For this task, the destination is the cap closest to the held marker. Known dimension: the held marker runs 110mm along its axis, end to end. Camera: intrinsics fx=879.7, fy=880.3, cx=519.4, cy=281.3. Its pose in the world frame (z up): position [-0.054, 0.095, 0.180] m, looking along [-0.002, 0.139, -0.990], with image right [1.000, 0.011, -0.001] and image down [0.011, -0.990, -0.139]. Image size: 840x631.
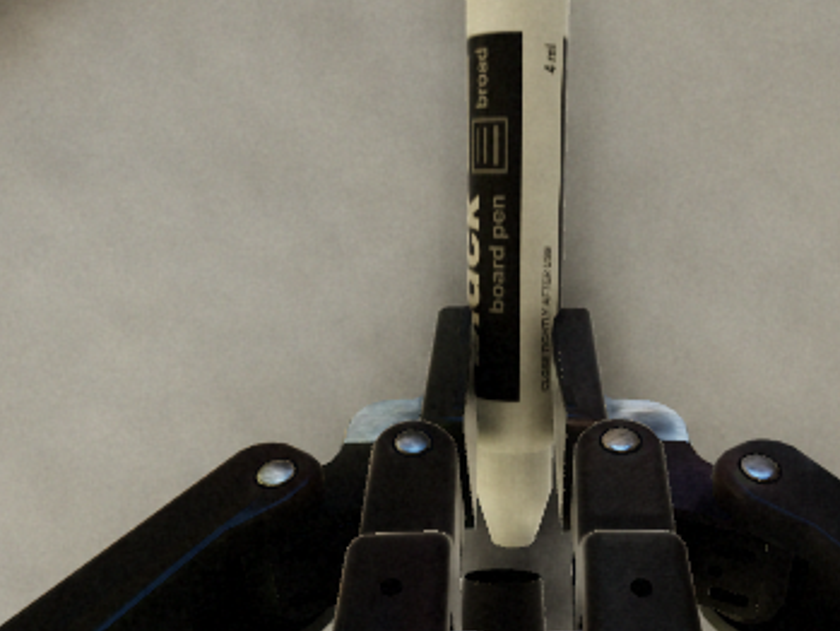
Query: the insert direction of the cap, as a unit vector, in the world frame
[0.00, -1.00, 0.00]

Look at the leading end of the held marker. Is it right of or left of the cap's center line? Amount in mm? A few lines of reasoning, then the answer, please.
Leading end at (513, 539), cap at (502, 577)
Gap along the axis ≈ 6.8 mm
Pushed straight in, it lands at (512, 576)
Its miss has a component of 10.3 px right
Scale that way ≈ 5.34 px/mm
Offset = 10.3 / 5.34 = 1.9 mm
Answer: 1.9 mm right

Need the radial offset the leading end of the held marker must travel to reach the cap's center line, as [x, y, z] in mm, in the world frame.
[-1.9, 0.0, 1.6]

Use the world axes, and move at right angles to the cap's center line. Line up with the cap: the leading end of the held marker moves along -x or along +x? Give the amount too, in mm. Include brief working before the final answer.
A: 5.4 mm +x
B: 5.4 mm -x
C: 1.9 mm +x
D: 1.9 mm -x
Move right ≈ -1.9 mm, along [1.00, 0.00, -0.01]
Move farther from the camera ≈ -1.6 mm, along [-0.01, 0.00, -1.00]
x: -1.9 × 1.0 + -1.6 × -0.01 = -1.9 mm
Answer: D

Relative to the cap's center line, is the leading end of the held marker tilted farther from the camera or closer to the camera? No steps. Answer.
farther

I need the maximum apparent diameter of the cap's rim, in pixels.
76

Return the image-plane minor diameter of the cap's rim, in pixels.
14

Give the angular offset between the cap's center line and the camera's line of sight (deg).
80

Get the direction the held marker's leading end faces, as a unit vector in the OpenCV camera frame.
[-0.01, 0.99, 0.10]

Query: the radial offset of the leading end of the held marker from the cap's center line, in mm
2.5
